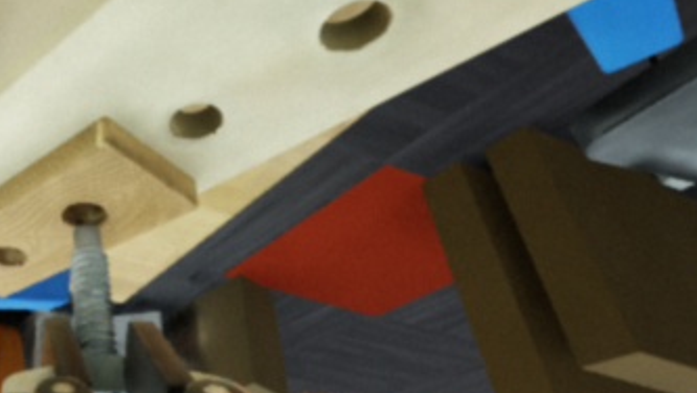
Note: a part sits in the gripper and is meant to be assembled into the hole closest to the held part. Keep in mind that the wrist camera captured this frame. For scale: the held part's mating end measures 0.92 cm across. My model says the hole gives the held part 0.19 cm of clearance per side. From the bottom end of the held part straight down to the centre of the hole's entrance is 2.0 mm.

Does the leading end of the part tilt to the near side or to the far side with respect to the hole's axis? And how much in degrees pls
2° to the near side
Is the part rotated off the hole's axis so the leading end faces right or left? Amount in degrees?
5° left
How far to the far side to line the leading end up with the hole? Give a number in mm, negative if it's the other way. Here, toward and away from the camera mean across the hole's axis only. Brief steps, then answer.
Leading end at (86, 230), hole at (84, 216)
Gap along the axis ≈ 2.0 mm
Pushed straight in, it lands at (86, 225)
Its miss has a component of 8.9 px to the far side
Scale that way ≈ 1.84 px/mm
Offset = 8.9 / 1.84 = 4.8 mm
Answer: -4.8
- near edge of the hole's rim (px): (84, 203)
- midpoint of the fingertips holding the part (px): (96, 354)
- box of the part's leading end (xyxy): [72, 223, 100, 237]
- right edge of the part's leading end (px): (100, 229)
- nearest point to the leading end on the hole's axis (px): (84, 221)
